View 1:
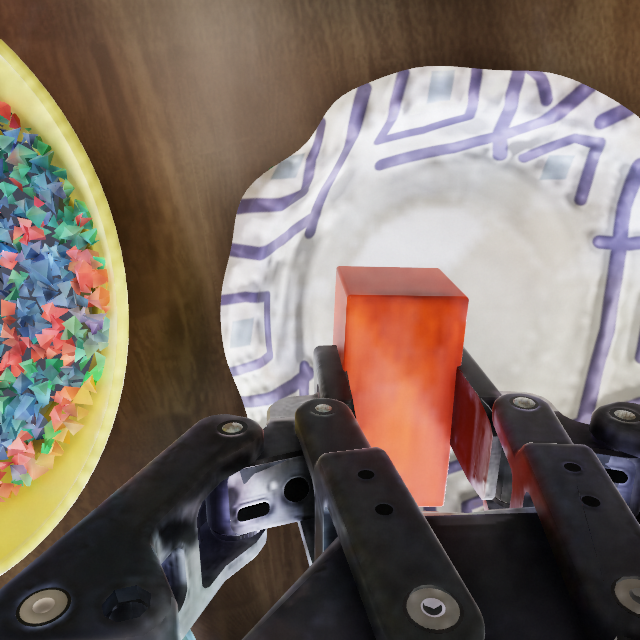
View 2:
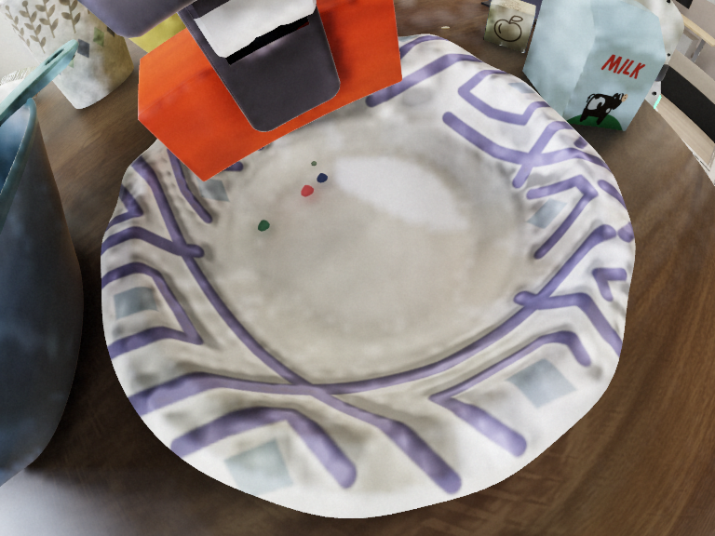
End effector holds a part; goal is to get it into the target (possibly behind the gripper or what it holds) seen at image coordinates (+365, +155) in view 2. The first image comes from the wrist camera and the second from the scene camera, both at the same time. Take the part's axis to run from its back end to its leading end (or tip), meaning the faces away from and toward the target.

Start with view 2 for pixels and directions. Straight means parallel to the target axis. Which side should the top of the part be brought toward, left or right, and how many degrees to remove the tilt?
Right, 9°

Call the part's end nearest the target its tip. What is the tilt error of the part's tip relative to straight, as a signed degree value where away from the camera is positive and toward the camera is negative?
+8°

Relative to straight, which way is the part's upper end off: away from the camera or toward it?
Its upper end is off toward the camera.

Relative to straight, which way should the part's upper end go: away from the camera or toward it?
Its upper end should go away from the camera.

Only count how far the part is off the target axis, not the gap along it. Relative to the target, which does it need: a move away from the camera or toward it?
toward

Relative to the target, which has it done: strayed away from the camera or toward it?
away

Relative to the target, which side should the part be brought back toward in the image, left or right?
Right

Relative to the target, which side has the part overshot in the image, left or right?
Left

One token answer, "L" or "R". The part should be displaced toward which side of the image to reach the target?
R
